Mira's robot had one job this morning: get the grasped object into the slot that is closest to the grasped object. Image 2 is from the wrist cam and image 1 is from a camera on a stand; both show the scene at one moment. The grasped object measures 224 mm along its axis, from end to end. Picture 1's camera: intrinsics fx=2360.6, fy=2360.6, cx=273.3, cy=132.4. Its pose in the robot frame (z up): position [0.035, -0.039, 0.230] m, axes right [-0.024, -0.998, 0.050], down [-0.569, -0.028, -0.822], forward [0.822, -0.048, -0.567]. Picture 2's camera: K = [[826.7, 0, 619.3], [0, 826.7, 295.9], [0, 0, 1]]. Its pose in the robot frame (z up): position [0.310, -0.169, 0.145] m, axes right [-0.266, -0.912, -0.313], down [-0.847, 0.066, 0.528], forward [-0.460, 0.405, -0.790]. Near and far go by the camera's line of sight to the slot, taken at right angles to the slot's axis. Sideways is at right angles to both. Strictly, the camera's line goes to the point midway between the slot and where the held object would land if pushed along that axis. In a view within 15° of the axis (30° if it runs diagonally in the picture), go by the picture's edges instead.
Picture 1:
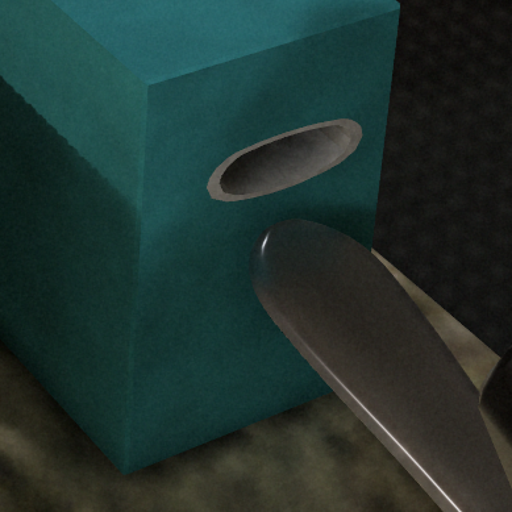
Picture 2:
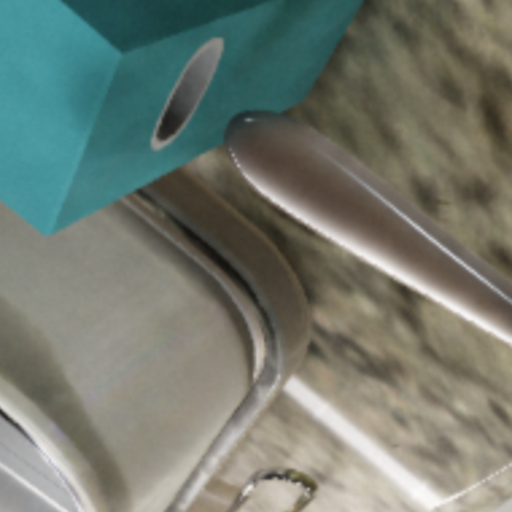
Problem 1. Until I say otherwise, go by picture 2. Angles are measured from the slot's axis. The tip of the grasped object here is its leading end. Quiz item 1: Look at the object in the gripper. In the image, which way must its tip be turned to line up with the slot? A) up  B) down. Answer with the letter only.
A
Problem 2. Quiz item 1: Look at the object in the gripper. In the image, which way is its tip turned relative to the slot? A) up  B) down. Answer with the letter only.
B
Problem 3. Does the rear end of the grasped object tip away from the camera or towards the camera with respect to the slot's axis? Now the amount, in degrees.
away, 9°
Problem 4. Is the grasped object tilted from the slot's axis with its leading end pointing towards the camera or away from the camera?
towards
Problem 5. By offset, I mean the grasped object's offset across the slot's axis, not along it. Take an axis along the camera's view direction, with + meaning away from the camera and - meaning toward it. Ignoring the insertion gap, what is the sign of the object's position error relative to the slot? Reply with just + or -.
+
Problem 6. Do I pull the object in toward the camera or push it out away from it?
Pull it in toward the camera, 8 mm.
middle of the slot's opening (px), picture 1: (286, 160)
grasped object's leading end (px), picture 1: (275, 226)
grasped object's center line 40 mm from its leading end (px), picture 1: (444, 443)
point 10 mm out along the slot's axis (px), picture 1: (329, 198)
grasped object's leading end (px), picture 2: (228, 122)
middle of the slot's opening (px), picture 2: (186, 96)
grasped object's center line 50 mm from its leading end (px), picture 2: (472, 288)
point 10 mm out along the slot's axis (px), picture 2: (237, 140)
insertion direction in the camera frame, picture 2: [-0.73, -0.67, -0.16]
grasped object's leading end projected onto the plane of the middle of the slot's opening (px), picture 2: (205, 102)
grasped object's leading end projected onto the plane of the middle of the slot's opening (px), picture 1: (255, 208)
